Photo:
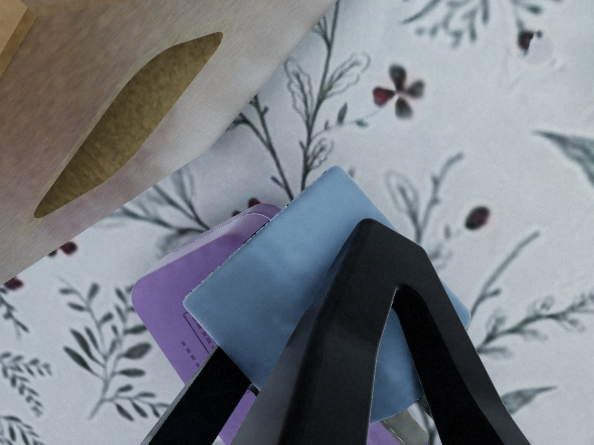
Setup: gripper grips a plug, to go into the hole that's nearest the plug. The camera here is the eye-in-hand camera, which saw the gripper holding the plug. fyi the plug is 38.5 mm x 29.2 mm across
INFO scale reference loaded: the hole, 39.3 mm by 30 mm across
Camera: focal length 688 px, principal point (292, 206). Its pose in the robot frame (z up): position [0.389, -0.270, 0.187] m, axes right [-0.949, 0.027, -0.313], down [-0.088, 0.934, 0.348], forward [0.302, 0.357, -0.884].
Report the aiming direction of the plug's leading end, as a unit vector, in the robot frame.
[0.70, -0.72, -0.05]

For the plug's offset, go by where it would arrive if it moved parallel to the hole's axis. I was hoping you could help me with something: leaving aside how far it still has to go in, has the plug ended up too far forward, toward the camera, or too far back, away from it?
back

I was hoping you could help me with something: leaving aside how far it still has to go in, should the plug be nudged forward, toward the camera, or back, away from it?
forward

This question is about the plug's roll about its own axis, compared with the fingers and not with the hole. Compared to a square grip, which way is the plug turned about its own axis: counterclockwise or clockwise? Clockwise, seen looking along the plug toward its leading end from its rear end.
counterclockwise

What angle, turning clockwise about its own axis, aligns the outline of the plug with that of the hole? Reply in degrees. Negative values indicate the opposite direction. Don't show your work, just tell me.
19

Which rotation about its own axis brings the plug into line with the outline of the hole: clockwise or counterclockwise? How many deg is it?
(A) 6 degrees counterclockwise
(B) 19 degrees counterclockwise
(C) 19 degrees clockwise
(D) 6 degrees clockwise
C

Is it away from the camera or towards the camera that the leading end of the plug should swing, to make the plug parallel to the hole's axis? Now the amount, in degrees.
towards, 1 degree

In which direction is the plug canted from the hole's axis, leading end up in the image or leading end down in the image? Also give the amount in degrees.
up, 4 degrees

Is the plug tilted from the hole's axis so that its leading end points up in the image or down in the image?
up

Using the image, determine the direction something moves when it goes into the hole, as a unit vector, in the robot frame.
[0.73, -0.68, 0.00]
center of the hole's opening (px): (130, 125)
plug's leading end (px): (255, 232)
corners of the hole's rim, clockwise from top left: (147, 53), (235, 26), (119, 173), (18, 231)
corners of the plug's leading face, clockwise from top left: (168, 309), (259, 228), (347, 149), (252, 235)
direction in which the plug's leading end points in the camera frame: [-0.67, -0.75, 0.00]
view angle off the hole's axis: 77 degrees
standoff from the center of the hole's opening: 27.4 mm
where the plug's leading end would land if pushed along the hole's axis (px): (154, 133)
